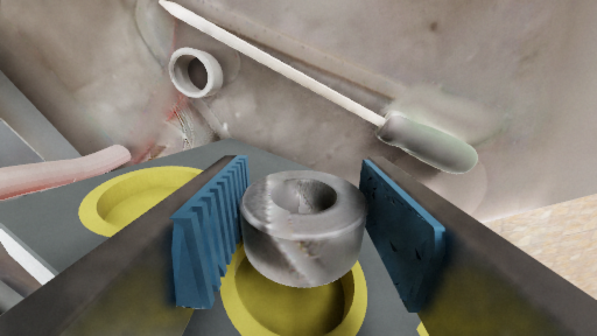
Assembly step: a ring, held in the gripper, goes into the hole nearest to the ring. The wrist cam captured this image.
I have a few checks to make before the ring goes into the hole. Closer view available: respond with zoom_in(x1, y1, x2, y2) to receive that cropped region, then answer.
zoom_in(150, 116, 370, 336)
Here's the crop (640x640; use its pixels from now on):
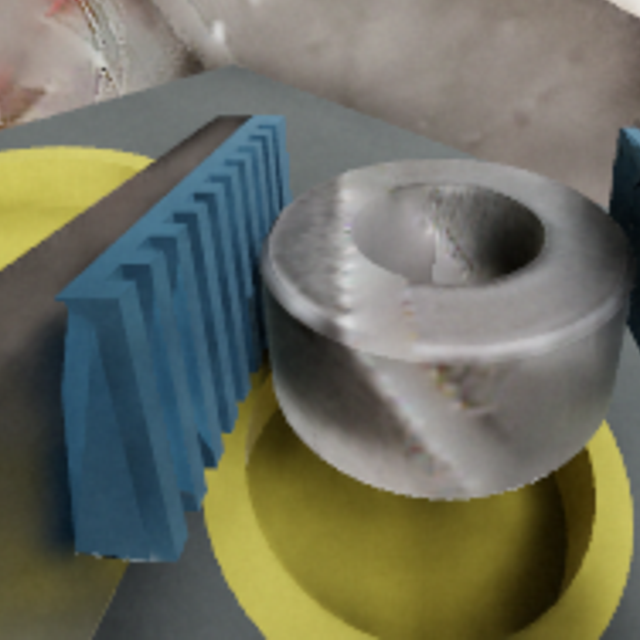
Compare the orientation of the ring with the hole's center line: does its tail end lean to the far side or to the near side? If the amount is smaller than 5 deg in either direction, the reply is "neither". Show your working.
Leading end at (443, 345)
10 mm back along its center line: (445, 281)
If it were straight, that would be at (461, 287)
The difference has a component of 1.3 px to the far side
At about 5.11 px/mm, that's 1.3 / 5.11 = 0.3 mm
Its tail end leans asin(0.3 / 10) = 2° that way, so its leading end points to the near side
Answer: neither
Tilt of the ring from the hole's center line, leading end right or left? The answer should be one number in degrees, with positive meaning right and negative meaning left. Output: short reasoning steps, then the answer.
Leading end at (443, 345)
10 mm back along its center line: (445, 281)
If it were straight, that would be at (461, 287)
The difference has a component of 17.0 px left
At about 8.14 px/mm, that's 17.0 / 8.14 = 2.1 mm
Its tail end leans asin(2.1 / 10) = 12° that way, so its leading end points right
Answer: 12
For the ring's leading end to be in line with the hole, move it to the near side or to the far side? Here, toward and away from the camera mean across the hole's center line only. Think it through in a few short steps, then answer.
Leading end at (443, 345), hole at (426, 432)
Gap along the axis ≈ 8.2 mm
Pushed straight in, it lands at (429, 388)
Its miss has a component of 42.4 px to the far side
Scale that way ≈ 6.34 px/mm
Offset = 42.4 / 6.34 = 6.7 mm
Answer: Near side
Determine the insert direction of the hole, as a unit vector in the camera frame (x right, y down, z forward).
[-0.22, 0.87, 0.44]
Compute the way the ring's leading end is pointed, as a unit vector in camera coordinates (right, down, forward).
[-0.02, 0.93, 0.38]
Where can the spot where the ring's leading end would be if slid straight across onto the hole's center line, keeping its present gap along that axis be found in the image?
(441, 388)
